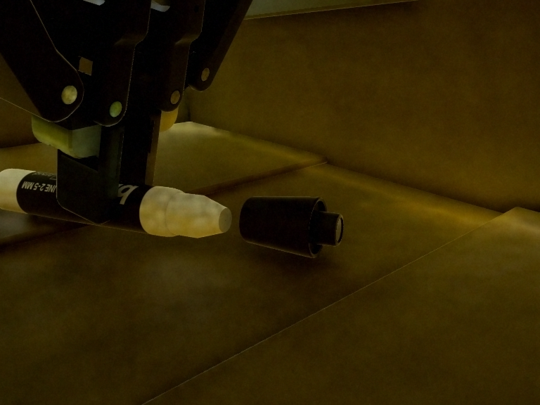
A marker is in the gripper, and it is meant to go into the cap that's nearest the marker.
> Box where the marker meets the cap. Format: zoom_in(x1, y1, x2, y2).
zoom_in(80, 140, 270, 330)
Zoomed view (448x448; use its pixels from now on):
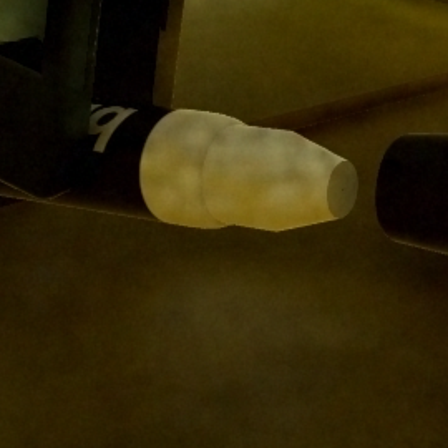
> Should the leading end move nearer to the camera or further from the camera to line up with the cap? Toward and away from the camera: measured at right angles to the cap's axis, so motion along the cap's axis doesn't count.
further
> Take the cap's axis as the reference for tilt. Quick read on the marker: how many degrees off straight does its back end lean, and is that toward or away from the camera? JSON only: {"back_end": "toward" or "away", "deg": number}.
{"back_end": "away", "deg": 2}
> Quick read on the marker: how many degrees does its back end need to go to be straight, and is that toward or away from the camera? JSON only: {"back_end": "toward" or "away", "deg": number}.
{"back_end": "toward", "deg": 2}
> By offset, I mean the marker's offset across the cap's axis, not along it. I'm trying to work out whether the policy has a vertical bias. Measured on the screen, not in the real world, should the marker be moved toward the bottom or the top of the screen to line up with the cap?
Top
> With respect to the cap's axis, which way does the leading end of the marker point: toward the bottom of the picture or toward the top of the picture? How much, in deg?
1 degree down
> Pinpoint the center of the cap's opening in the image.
(402, 187)
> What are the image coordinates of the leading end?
(342, 189)
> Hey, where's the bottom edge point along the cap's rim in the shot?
(395, 239)
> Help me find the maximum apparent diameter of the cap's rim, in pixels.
104
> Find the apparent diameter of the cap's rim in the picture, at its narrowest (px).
46
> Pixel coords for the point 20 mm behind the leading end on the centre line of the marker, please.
(226, 172)
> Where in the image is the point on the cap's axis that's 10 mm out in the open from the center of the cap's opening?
(340, 179)
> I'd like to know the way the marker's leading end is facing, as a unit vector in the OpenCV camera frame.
[0.89, 0.10, -0.43]
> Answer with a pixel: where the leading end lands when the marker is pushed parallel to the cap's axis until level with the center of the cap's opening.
(382, 194)
